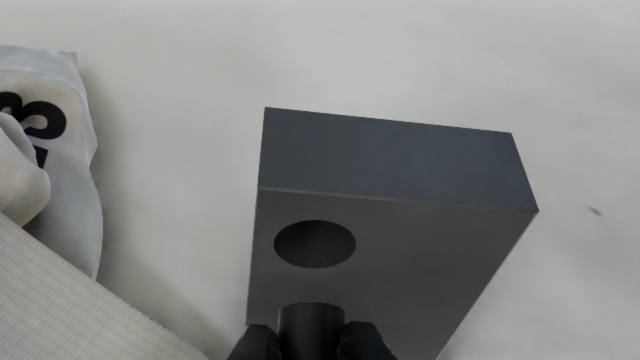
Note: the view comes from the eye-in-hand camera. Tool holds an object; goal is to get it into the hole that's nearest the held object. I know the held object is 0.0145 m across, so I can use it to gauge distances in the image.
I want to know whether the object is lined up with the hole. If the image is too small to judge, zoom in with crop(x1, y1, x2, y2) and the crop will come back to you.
crop(190, 130, 420, 360)
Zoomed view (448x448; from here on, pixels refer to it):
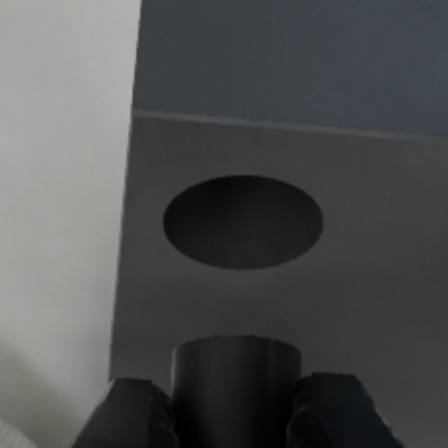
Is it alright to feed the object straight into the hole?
No. Swing the object's rear end 14° nearer to the camera, pivoting on its leading end. Shift the object 3 mm nearer to the camera. Then slide it straight in.
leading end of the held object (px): (238, 352)
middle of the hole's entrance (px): (243, 225)
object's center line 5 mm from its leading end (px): (237, 397)
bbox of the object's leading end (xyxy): [173, 334, 302, 368]
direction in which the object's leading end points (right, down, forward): [0.01, -0.88, 0.48]
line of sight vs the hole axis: 54°
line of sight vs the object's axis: 75°
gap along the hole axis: 15 mm
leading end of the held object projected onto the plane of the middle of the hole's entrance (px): (238, 238)
